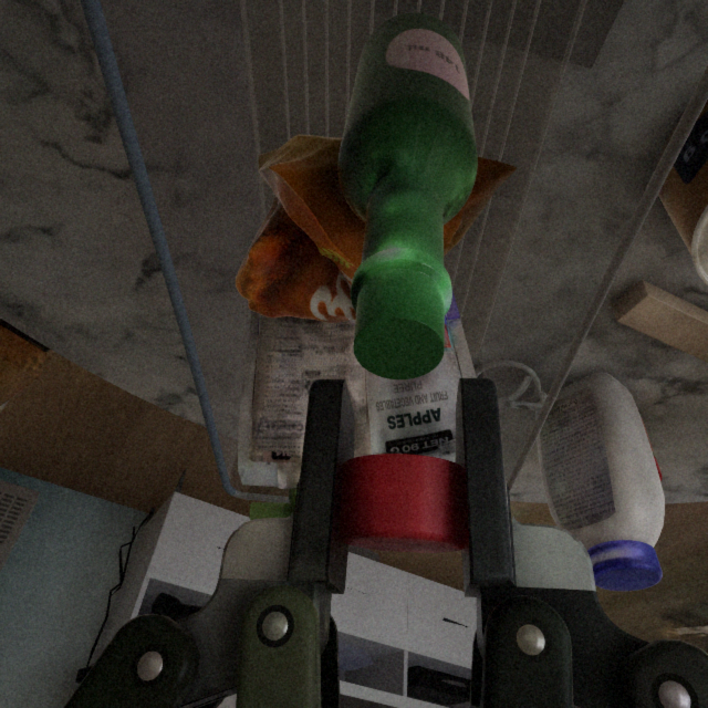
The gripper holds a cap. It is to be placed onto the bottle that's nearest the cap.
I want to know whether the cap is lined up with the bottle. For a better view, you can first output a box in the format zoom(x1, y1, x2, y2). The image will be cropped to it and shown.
zoom(210, 180, 610, 580)
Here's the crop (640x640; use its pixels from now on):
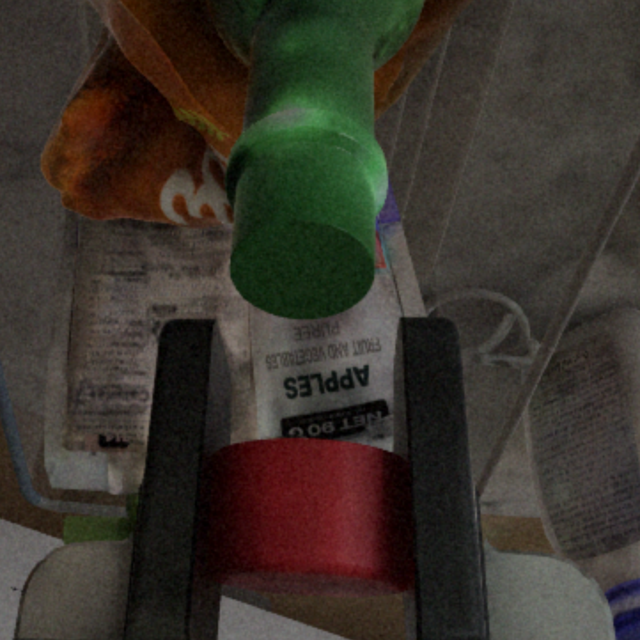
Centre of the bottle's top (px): x=301, y=273
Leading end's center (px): x=308, y=464
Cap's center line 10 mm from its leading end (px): x=306, y=549
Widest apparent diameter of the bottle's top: 146 px
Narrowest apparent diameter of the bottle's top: 100 px
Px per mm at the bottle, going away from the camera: 4.7
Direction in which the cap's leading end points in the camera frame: [0.07, -0.90, 0.43]
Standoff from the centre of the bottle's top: 30.9 mm
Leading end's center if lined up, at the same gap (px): x=292, y=459
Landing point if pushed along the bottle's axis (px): x=314, y=277
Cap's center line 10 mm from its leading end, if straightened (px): x=306, y=541

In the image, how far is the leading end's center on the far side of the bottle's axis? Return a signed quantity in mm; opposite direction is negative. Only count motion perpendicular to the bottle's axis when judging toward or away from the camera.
+0.8

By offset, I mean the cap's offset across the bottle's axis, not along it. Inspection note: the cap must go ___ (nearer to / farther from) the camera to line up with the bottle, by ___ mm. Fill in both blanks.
Nearer to, 0.8 mm

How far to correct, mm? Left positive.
1.9 mm

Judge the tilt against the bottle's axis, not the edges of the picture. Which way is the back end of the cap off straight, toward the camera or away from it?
Away from the camera, by 17°.

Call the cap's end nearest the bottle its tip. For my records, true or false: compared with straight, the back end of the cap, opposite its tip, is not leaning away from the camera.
False
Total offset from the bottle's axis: 2.1 mm
